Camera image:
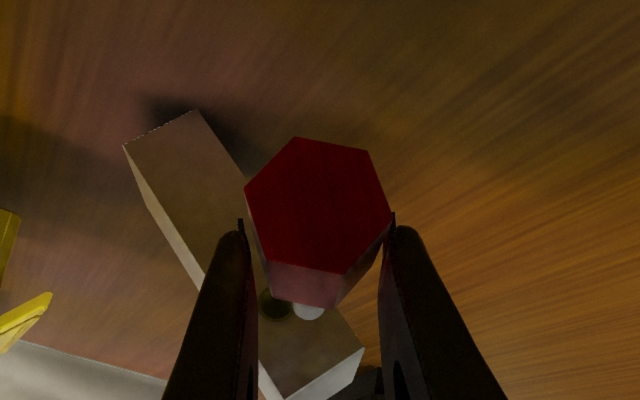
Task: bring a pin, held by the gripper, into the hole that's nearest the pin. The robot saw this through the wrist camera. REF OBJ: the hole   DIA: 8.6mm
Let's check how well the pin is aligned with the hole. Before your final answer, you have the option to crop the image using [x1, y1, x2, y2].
[200, 180, 420, 400]
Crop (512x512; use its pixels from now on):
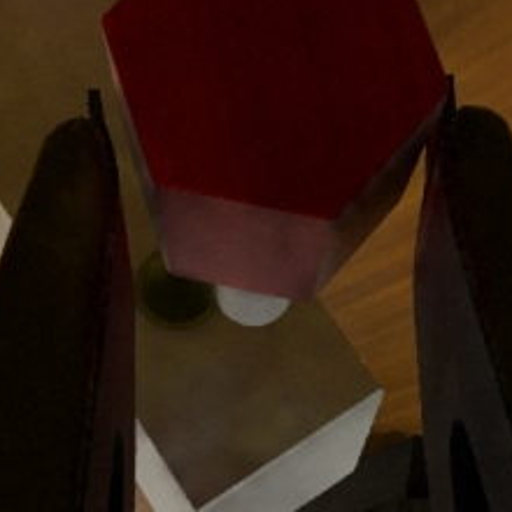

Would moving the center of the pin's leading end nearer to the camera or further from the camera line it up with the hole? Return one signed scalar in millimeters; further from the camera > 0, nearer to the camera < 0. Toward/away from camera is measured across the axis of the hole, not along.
+7.4

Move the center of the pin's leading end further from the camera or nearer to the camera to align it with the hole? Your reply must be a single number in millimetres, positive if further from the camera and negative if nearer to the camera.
+7.4

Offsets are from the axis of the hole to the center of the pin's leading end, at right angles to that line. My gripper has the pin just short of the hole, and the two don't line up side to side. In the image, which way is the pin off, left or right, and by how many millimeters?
Right, 8.2 mm

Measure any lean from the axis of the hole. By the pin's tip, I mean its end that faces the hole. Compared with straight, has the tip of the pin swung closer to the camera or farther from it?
farther

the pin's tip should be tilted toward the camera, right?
yes
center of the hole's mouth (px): [178, 287]
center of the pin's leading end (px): [253, 289]
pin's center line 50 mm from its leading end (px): [264, 171]
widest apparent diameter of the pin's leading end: 78 px
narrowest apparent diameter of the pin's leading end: 77 px
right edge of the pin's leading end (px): [292, 290]
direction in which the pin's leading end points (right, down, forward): [-0.03, 0.32, 0.95]
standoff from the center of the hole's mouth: 21.9 mm
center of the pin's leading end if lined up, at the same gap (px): [176, 220]
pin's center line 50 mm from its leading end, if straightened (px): [273, 77]
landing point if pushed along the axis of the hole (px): [247, 350]
